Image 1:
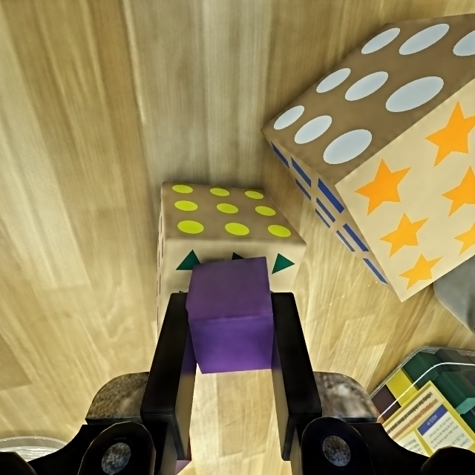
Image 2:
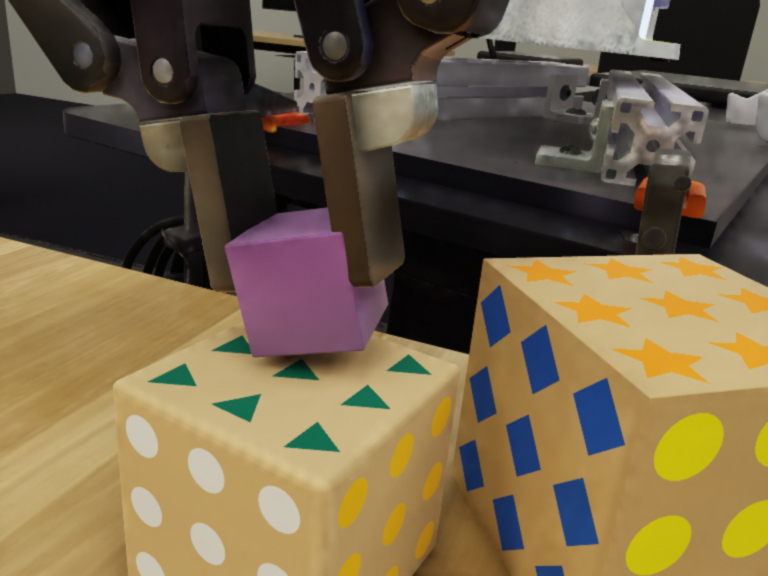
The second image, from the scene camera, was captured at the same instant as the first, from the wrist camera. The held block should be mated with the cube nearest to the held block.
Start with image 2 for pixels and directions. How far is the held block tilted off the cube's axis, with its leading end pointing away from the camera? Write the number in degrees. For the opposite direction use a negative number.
-4
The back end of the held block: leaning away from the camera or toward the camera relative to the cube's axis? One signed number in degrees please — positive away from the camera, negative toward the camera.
4
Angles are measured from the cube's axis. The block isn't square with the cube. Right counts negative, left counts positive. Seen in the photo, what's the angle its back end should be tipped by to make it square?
-14°
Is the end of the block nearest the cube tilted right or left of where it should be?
right
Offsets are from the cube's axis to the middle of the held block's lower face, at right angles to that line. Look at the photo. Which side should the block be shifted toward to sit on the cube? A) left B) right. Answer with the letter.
A
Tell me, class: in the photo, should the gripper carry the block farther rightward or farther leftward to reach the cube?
It should carry it farther leftward.
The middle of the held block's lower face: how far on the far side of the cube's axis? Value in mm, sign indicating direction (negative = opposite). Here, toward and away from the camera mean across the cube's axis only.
9.8
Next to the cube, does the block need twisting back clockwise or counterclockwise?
clockwise
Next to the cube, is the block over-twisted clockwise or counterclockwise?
counterclockwise
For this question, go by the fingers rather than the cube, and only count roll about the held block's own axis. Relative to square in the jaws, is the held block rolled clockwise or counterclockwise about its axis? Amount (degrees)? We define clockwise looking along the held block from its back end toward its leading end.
counterclockwise, 8°
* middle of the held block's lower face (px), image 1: [235, 286]
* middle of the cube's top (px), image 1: [230, 299]
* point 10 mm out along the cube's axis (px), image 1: [236, 317]
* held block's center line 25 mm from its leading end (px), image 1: [233, 346]
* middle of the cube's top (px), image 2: [297, 371]
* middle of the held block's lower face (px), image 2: [324, 330]
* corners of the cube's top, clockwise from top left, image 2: [109, 379], [281, 300], [462, 364], [324, 486]
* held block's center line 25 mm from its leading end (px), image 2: [302, 223]
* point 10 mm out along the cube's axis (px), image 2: [299, 329]
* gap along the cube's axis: 5.3 mm
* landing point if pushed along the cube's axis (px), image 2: [323, 350]
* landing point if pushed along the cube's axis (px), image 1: [231, 277]
